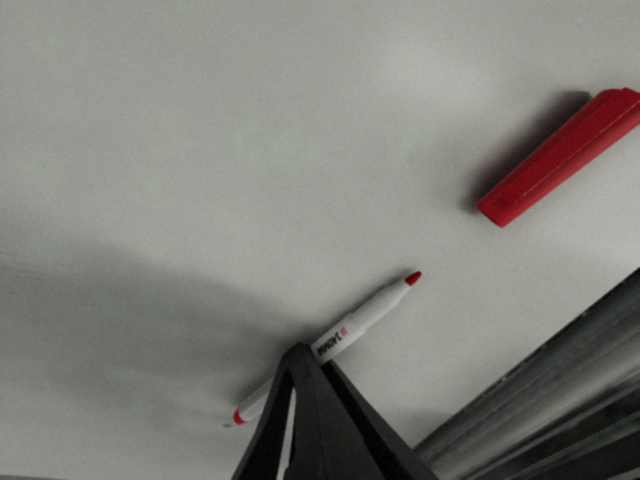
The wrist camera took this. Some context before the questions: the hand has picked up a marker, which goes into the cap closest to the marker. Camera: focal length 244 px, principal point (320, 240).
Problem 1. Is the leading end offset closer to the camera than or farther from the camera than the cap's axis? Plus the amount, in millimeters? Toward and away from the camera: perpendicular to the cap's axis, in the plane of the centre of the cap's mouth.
Hard to tell from this view: probably between 11 mm closer and 12 mm farther. I'd look again from closer, or from another side.
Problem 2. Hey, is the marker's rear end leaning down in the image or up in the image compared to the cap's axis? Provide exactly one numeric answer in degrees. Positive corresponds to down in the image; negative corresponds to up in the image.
-1
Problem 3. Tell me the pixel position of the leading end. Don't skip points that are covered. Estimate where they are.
(421, 272)
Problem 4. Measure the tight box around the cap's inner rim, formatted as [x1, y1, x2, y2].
[475, 207, 500, 227]
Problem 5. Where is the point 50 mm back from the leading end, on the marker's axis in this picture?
(335, 340)
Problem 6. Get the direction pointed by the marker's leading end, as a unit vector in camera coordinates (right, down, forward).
[0.64, -0.68, -0.37]
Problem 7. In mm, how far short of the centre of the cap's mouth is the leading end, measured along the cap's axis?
29 mm
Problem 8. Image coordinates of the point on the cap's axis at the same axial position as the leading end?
(419, 273)
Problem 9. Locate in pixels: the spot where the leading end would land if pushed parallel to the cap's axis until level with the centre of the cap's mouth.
(487, 217)
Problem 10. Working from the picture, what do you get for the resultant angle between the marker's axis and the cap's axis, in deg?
4°
